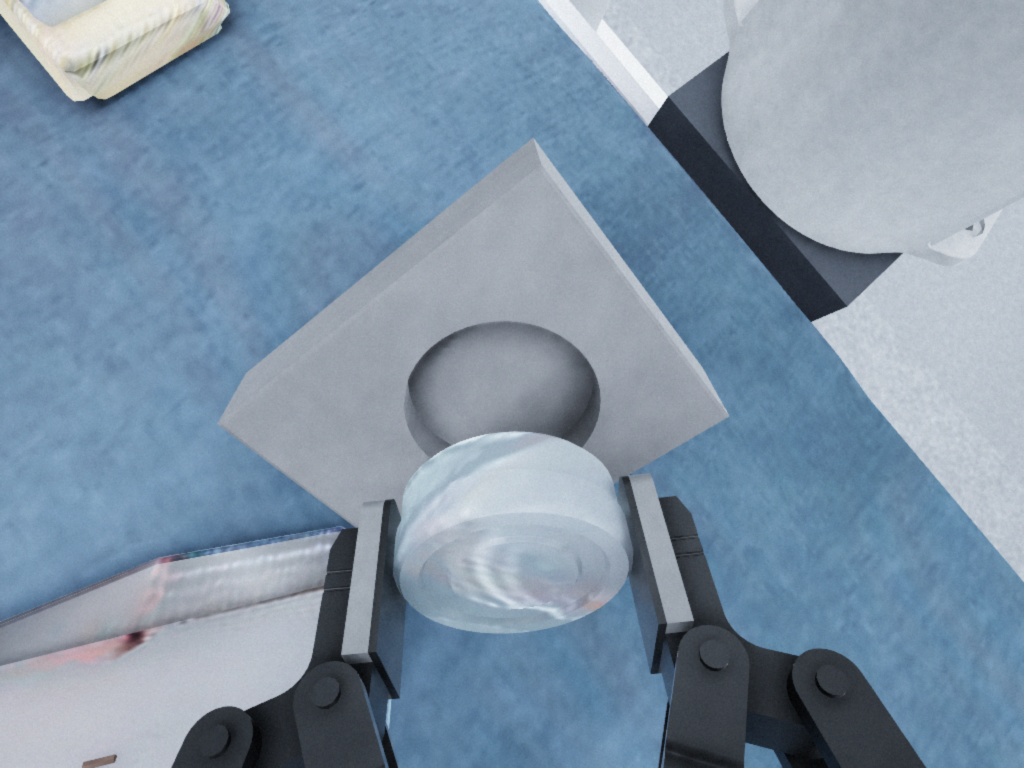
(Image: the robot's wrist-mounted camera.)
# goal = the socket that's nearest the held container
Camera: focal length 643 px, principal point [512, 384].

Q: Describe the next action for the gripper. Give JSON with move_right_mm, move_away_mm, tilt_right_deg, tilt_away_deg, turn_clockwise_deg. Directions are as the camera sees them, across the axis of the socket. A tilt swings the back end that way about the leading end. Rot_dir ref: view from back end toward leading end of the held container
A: {"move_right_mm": -0.3, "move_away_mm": -0.5, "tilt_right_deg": -1, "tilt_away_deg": -10, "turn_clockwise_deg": 0}
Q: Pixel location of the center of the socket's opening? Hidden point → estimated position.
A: [502, 408]
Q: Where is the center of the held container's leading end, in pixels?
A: [508, 498]
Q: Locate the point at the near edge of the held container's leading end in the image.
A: [505, 428]
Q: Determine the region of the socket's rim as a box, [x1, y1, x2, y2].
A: [403, 321, 599, 482]
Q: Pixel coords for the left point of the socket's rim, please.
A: [404, 414]
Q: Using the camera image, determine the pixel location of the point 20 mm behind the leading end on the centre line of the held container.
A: [514, 572]
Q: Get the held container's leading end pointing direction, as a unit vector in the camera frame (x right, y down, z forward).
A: [-0.07, -0.68, 0.73]
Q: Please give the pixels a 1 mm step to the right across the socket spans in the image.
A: 3.4
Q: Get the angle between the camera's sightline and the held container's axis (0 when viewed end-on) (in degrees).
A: 53°
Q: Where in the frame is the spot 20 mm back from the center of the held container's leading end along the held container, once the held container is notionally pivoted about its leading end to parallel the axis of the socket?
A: [512, 562]
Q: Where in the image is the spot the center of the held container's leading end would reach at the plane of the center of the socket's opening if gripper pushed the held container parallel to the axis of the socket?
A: [503, 409]
